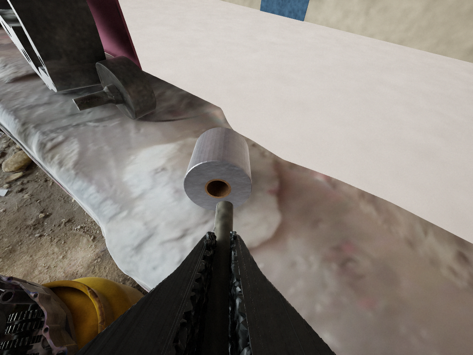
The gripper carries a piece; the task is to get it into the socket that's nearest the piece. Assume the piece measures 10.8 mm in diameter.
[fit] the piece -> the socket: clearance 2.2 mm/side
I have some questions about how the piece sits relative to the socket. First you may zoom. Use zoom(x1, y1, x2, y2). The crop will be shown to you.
zoom(160, 160, 270, 270)
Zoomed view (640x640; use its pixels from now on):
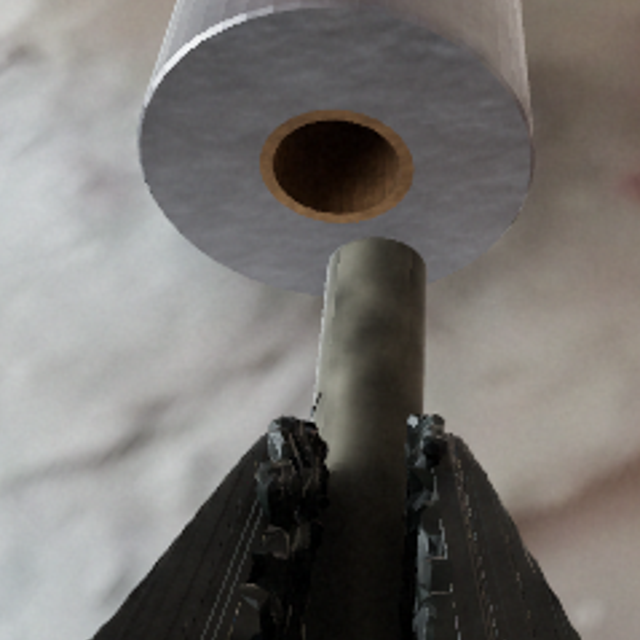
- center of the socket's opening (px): [336, 168]
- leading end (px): [378, 265]
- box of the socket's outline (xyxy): [272, 119, 400, 214]
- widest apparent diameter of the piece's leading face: 99 px
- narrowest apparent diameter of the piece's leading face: 61 px
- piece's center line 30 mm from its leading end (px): [360, 530]
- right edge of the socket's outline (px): [400, 173]
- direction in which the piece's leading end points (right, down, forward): [0.01, -0.69, 0.73]
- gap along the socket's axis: 14.4 mm
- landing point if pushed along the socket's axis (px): [383, 175]

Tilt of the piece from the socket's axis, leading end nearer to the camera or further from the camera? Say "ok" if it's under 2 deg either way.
nearer

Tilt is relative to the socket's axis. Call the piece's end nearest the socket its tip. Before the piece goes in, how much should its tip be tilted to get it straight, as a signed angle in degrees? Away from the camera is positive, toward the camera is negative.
+4°

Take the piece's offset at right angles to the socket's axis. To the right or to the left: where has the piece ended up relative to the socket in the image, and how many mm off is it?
To the right, 5.6 mm

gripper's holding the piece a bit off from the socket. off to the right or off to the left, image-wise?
to the right

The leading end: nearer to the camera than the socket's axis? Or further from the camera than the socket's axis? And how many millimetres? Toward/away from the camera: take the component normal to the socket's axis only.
further, 0.5 mm

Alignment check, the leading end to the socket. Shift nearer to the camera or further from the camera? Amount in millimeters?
nearer, 0.5 mm
